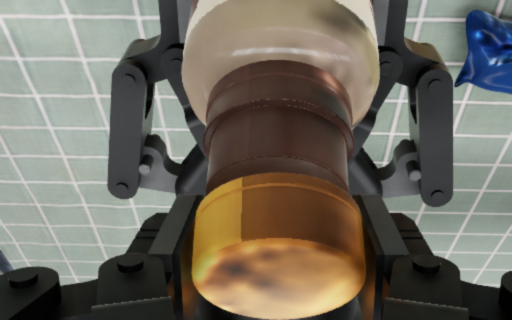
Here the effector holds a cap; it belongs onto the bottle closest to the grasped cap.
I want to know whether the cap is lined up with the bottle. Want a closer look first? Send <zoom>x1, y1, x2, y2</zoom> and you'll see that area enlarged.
<zoom>120, 20, 420, 320</zoom>
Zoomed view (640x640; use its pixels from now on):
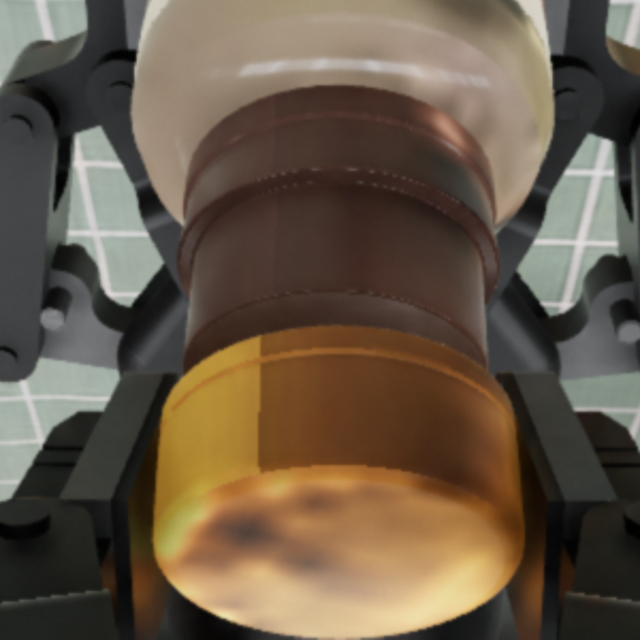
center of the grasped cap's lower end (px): (337, 432)
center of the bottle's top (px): (334, 381)
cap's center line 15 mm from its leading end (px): (337, 552)
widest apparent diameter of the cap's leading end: 354 px
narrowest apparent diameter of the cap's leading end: 195 px
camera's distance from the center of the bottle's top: 14.3 cm
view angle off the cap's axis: 56.7 degrees
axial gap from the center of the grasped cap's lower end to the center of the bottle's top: 5 mm
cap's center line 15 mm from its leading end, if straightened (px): (335, 555)
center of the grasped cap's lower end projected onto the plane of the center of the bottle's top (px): (337, 397)
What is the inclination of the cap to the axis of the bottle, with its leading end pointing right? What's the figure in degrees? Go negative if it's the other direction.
-1.0
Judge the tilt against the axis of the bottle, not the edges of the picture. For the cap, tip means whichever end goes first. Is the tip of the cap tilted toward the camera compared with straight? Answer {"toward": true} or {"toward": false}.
{"toward": false}
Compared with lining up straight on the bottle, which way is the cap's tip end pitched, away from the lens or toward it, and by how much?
Away from the lens, 2.8°
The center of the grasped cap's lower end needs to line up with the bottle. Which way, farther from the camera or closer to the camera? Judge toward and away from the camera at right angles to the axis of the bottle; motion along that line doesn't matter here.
closer
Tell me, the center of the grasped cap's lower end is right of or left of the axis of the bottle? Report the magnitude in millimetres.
0 mm
